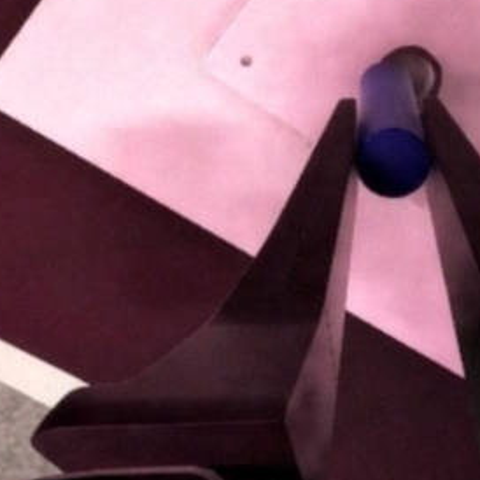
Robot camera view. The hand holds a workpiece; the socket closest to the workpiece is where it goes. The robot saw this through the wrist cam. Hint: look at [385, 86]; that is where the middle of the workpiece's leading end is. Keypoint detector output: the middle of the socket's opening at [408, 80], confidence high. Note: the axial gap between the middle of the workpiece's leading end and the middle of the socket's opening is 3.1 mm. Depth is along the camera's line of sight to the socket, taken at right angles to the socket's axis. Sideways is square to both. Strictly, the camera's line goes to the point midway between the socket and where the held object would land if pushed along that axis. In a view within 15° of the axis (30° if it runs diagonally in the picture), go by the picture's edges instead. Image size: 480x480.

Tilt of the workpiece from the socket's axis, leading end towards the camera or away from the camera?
Away
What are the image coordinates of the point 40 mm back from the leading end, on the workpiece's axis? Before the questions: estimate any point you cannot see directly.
[390, 143]
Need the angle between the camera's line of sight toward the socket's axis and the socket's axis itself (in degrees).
23°
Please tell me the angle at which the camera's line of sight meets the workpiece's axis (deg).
19°
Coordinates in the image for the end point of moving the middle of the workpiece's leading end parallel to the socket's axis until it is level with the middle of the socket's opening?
[383, 83]
